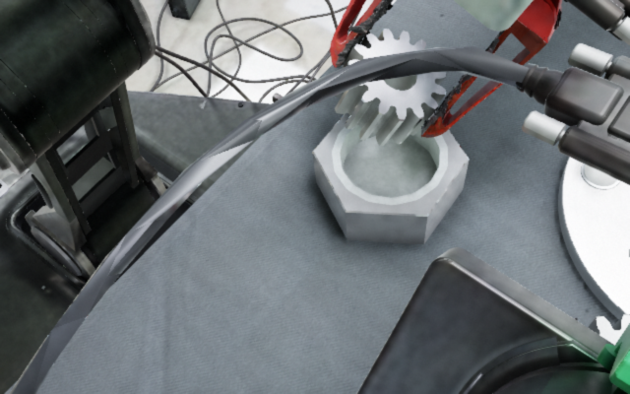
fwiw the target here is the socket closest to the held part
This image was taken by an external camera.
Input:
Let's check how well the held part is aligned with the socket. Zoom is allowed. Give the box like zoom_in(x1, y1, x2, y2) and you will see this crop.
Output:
zoom_in(290, 0, 510, 220)
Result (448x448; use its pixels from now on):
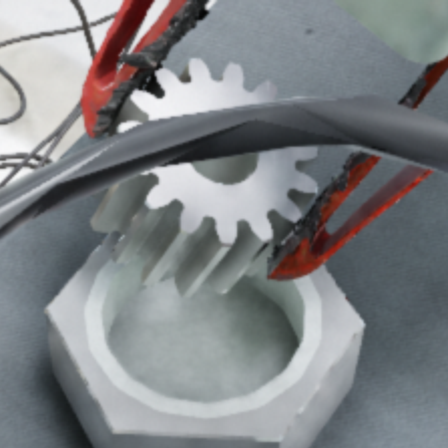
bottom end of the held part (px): (180, 208)
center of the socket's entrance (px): (202, 315)
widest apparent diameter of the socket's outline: 203 px
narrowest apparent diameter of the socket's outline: 168 px
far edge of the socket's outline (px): (204, 233)
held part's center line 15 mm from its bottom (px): (204, 174)
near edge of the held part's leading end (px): (173, 296)
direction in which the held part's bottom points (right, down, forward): [-0.24, 0.34, 0.91]
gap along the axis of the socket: 11.2 mm
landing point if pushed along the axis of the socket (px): (180, 239)

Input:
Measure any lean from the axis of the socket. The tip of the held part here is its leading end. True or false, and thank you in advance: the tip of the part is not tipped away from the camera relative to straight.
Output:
False

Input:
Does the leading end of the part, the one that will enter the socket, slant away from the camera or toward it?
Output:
away

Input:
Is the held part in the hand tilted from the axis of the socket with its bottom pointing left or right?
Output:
left

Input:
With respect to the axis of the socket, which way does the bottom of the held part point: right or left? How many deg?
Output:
19° left

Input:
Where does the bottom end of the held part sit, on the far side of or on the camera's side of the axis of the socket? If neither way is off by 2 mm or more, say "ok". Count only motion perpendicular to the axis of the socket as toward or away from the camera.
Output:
far side
